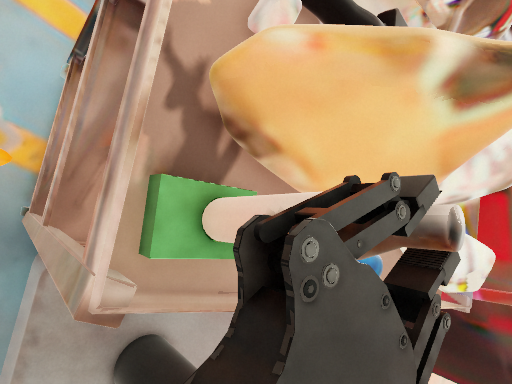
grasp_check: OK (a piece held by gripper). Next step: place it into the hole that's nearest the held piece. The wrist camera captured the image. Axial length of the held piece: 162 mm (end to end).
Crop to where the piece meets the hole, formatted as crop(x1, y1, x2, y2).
crop(190, 160, 290, 260)
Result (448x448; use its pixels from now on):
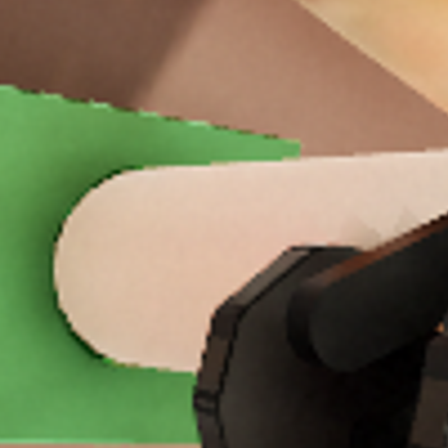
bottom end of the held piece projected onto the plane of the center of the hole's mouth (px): (129, 265)
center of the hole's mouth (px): (144, 266)
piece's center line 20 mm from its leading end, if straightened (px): (204, 275)
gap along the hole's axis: 3 mm
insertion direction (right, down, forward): [-0.63, -0.01, 0.78]
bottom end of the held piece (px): (137, 266)
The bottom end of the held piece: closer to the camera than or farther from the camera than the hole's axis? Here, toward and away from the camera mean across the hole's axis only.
closer
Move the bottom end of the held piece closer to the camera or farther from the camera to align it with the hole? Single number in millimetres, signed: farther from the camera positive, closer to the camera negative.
3
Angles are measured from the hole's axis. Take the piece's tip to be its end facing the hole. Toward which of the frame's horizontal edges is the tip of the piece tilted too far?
Toward the bottom edge
